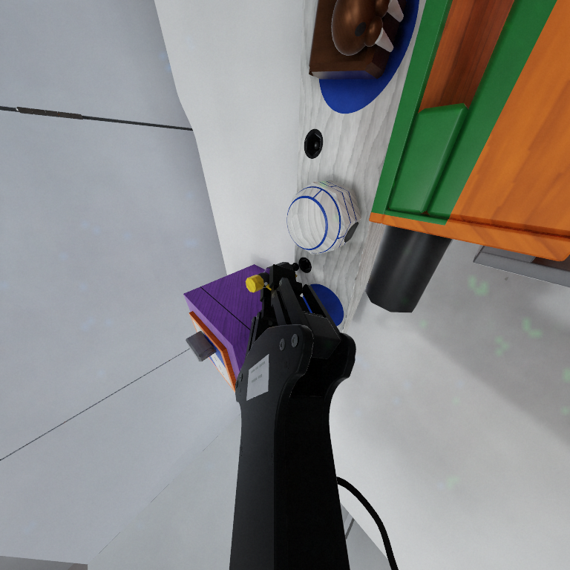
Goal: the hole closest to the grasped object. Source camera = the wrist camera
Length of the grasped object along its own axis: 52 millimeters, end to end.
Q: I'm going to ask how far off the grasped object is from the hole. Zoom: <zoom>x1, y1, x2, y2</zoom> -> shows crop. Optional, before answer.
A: <zoom>240, 230, 340, 330</zoom>
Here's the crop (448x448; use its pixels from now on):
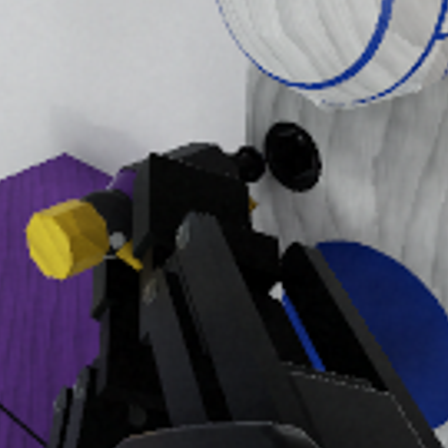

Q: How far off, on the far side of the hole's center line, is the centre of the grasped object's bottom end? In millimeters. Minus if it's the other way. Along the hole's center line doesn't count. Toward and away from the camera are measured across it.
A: 7.8

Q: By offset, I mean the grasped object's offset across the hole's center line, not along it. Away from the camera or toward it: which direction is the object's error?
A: Away from the camera.

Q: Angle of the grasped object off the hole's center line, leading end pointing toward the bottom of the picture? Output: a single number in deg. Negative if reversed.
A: 3

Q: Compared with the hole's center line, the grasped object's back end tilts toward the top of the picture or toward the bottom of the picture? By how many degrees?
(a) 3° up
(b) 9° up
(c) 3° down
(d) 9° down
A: a

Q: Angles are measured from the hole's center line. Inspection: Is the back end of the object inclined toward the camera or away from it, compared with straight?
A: The back end is inclined 7° toward the camera.

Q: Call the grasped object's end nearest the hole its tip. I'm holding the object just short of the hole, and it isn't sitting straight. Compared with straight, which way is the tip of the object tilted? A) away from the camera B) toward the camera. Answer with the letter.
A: A

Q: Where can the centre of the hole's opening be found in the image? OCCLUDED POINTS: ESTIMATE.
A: [291, 157]

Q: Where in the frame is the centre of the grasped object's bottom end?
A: [256, 161]

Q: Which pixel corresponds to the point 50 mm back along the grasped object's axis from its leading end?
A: [55, 244]

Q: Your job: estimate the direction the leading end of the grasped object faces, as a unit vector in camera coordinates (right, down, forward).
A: [0.65, -0.32, 0.69]

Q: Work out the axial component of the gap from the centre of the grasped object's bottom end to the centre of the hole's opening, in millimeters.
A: 1.3 mm

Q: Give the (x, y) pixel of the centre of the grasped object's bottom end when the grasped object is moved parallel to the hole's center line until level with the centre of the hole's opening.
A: [260, 159]
